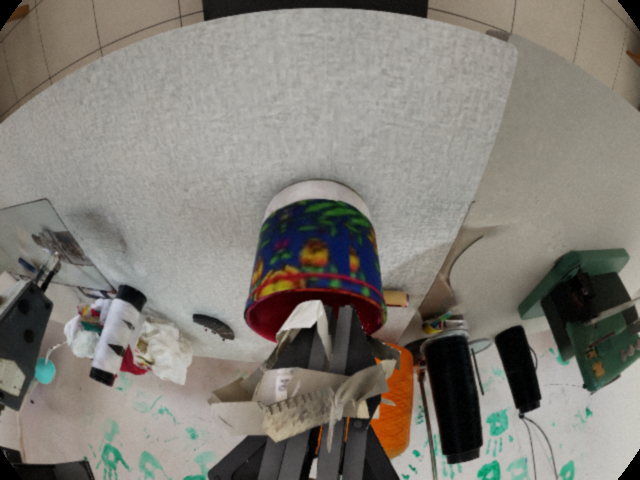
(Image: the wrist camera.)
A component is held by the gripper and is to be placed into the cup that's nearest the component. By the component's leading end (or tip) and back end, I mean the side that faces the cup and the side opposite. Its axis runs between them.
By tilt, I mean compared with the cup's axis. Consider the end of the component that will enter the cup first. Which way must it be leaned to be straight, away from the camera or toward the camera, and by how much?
Toward the camera, 6°
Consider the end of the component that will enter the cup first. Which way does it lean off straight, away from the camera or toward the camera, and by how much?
Away from the camera, 6°
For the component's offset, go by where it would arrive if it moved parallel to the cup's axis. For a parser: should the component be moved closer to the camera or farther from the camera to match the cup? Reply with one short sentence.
It should be moved farther from the camera.
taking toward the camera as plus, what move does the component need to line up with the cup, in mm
-13 mm
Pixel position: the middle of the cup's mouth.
[315, 324]
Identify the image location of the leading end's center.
[330, 341]
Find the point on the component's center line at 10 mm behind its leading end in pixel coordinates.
[330, 359]
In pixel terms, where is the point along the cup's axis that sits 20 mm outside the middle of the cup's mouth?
[314, 357]
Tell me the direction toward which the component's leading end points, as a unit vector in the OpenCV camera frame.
[0.02, -0.65, 0.76]
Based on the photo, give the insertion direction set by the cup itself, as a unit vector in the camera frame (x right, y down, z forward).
[0.00, -0.72, 0.69]
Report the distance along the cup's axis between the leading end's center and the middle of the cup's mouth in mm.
16 mm
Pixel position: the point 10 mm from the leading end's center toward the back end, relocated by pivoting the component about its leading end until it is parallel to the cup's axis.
[331, 360]
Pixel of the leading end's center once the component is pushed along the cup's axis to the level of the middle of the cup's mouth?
[330, 313]
